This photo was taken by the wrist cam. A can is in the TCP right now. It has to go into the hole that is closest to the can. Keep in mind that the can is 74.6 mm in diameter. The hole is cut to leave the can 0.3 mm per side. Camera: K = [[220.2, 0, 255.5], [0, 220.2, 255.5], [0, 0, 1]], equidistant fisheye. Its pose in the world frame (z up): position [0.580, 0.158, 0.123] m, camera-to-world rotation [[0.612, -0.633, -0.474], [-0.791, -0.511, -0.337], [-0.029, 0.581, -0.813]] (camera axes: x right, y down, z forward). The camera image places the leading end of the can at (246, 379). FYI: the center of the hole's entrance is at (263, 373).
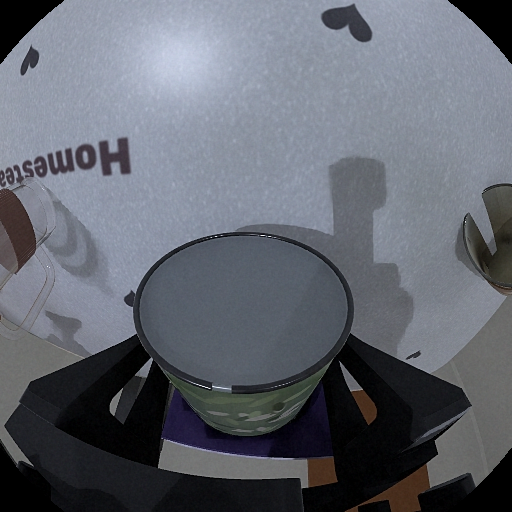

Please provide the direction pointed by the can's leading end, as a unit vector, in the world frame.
[-0.80, -0.60, 0.01]

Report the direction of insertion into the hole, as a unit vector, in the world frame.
[-0.80, -0.60, 0.00]

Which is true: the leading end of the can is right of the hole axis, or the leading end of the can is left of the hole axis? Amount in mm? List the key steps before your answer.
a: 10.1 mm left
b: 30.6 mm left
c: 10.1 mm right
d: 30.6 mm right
Leading end at (246, 379), hole at (263, 373)
Gap along the axis ≈ 4.2 mm
Pushed straight in, it lands at (246, 381)
Its miss has a component of 16.4 px left
Scale that way ≈ 1.63 px/mm
Offset = 16.4 / 1.63 = 10.1 mm
Answer: a

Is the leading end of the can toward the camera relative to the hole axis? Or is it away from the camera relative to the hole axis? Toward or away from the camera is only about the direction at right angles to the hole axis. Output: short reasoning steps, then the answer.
Leading end at (246, 379), hole at (263, 373)
Gap along the axis ≈ 4.2 mm
Pushed straight in, it lands at (246, 381)
Its miss has a component of 9.0 px toward the camera
Scale that way ≈ 1.43 px/mm
Offset = 9.0 / 1.43 = 6.3 mm
Answer: Toward

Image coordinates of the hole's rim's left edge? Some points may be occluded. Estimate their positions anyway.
(203, 369)

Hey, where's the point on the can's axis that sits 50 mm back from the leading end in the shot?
(244, 332)

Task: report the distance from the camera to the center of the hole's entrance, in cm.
14.4 cm

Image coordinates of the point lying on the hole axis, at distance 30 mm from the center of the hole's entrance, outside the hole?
(265, 350)

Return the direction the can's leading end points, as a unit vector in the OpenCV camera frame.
[-0.02, 0.82, 0.57]

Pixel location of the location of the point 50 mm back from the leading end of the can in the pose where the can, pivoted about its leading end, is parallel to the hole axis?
(243, 333)
